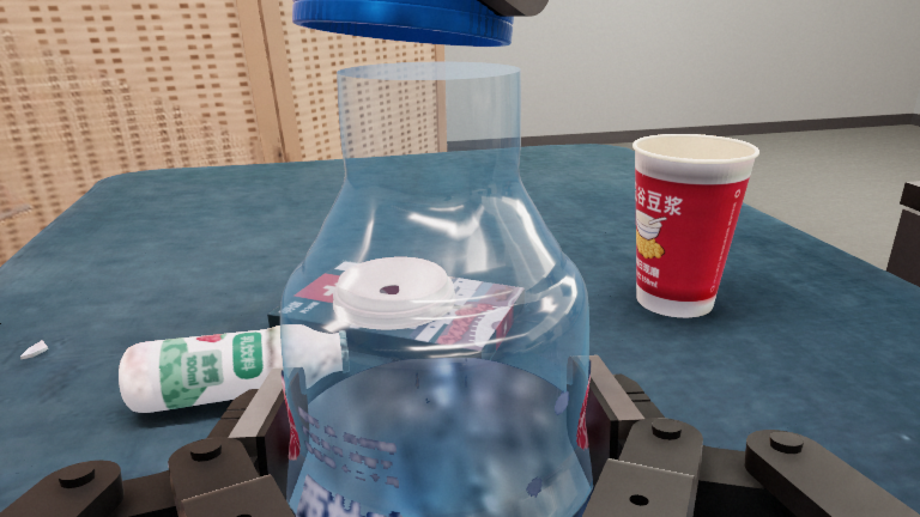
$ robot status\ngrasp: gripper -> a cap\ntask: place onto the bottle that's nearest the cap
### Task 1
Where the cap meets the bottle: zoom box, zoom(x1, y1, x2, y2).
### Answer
zoom(180, 0, 630, 450)
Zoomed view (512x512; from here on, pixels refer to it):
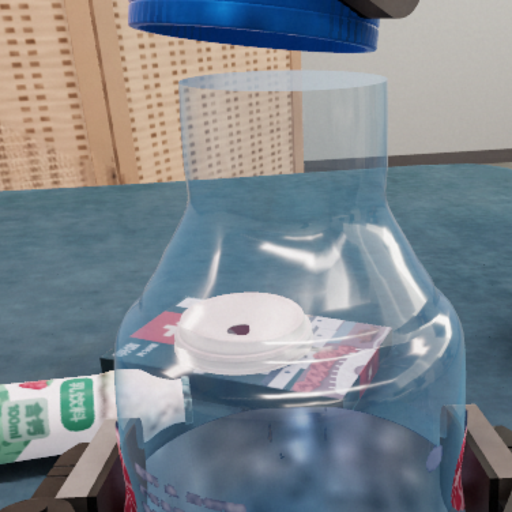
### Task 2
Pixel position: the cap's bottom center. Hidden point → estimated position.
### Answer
(254, 40)
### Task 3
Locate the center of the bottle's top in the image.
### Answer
(283, 78)
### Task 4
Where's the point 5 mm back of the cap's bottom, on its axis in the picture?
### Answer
(256, 8)
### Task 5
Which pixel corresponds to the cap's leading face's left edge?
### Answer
(129, 28)
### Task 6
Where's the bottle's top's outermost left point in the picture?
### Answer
(177, 80)
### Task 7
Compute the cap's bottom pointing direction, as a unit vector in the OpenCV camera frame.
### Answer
[-0.09, 0.96, 0.26]
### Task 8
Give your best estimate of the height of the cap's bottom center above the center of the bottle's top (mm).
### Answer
5.6 mm
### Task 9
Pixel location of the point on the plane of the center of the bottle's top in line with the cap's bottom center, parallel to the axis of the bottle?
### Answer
(256, 75)
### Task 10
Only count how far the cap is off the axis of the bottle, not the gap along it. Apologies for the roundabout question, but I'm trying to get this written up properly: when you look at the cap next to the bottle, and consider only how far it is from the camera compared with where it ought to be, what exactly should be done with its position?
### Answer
Move it closer to the camera
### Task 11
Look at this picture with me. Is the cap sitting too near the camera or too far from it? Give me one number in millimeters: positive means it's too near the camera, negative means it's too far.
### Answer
-5.7 mm
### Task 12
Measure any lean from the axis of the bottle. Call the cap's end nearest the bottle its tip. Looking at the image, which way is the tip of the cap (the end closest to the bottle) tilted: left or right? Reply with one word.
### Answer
left
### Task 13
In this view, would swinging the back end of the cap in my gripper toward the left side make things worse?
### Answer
No
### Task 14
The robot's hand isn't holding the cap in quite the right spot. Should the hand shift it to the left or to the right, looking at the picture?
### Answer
It should shift it to the right.
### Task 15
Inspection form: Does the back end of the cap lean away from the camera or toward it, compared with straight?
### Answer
The back end leans 7° away from the camera.
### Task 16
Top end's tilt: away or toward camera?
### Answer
away
